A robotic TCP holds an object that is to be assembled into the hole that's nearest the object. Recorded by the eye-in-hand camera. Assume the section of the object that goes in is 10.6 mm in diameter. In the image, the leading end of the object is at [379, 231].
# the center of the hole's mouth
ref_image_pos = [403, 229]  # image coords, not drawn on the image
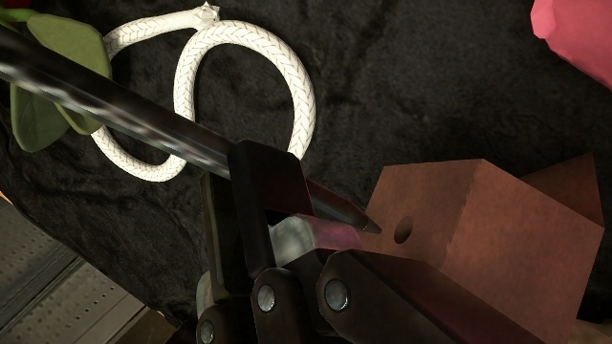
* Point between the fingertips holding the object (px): [247, 165]
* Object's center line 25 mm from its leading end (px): [329, 207]
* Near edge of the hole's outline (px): [410, 233]
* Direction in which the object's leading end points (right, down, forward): [0.74, 0.38, 0.56]
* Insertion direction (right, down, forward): [0.86, 0.43, 0.27]
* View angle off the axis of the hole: 60°
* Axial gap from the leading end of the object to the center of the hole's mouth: 15.7 mm
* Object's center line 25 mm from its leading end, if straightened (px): [319, 202]
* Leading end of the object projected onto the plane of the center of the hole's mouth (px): [415, 248]

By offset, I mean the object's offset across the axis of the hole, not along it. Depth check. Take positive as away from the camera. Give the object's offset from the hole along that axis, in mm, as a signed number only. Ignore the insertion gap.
-12.9

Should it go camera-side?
No.

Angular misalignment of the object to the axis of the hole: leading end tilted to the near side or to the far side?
Far side

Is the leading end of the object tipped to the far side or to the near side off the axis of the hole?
Far side
